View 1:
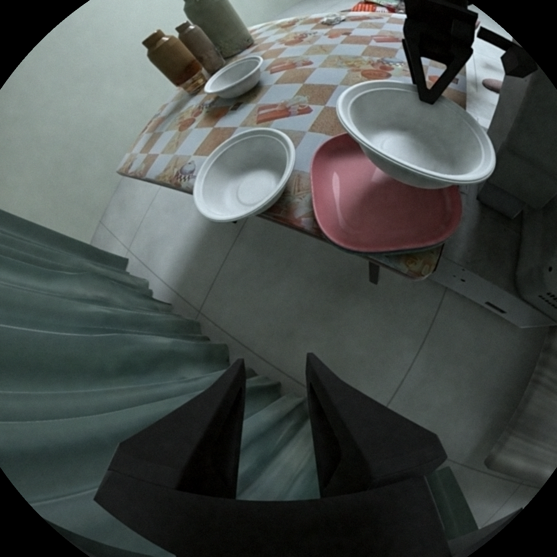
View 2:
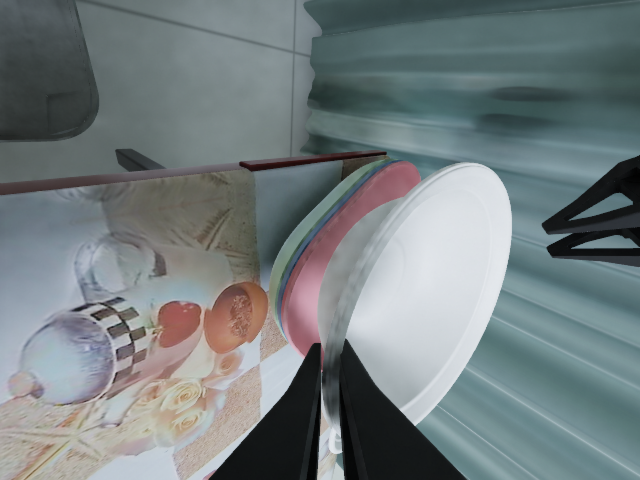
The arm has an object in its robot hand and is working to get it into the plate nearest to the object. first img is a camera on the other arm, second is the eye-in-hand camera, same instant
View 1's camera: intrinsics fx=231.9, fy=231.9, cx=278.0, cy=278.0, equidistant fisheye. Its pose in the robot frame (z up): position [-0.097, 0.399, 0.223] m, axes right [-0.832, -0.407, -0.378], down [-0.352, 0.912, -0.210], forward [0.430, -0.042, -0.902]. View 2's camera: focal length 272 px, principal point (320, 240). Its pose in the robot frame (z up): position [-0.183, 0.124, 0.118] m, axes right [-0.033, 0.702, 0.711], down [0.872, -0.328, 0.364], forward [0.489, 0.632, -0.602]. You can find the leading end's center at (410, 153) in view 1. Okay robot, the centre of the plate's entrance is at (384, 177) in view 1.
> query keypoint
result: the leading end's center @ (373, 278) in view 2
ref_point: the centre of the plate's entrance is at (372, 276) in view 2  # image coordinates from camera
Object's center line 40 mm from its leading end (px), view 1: (420, 120)
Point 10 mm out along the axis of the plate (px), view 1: (384, 171)
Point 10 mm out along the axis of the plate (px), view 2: (383, 282)
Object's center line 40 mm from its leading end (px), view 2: (435, 311)
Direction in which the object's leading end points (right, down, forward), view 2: [-0.60, -0.28, 0.75]
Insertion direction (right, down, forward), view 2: [-0.71, -0.36, 0.60]
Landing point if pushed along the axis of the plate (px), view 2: (352, 267)
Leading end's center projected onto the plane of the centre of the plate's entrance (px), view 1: (408, 164)
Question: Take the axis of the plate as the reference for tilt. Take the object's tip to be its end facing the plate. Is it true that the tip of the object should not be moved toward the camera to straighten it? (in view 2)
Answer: No
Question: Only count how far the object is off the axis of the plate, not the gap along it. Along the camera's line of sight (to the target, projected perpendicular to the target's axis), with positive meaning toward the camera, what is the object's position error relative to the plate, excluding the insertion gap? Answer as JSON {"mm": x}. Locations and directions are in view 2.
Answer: {"mm": 31.8}
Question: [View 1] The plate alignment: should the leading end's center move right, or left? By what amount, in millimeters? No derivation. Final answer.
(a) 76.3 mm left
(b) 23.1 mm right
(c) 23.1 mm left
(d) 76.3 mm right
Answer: c
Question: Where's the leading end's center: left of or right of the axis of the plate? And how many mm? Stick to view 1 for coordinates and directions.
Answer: Right, 23.1 mm
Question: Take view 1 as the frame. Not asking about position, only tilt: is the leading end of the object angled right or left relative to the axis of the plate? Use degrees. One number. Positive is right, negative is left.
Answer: -10
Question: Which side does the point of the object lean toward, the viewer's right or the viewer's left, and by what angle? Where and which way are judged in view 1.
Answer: The viewer's left, 10°
